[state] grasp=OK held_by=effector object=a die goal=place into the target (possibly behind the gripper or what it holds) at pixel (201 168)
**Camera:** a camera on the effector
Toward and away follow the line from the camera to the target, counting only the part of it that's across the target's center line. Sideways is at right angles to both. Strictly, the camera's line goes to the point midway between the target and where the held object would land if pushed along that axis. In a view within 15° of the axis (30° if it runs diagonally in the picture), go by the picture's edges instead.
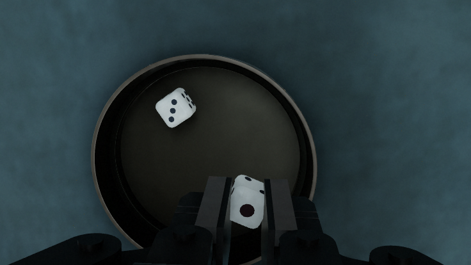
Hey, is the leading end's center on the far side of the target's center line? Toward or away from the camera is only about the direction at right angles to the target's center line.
no
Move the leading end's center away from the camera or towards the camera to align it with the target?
away
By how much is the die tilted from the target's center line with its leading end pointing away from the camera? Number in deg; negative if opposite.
-4
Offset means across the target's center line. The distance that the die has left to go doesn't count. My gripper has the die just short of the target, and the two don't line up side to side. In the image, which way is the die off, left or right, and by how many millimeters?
Right, 16.7 mm
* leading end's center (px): [247, 192]
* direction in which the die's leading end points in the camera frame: [0.02, -0.34, 0.94]
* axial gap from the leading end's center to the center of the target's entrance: 34.3 mm
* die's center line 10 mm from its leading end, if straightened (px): [244, 205]
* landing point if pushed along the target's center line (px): [256, 157]
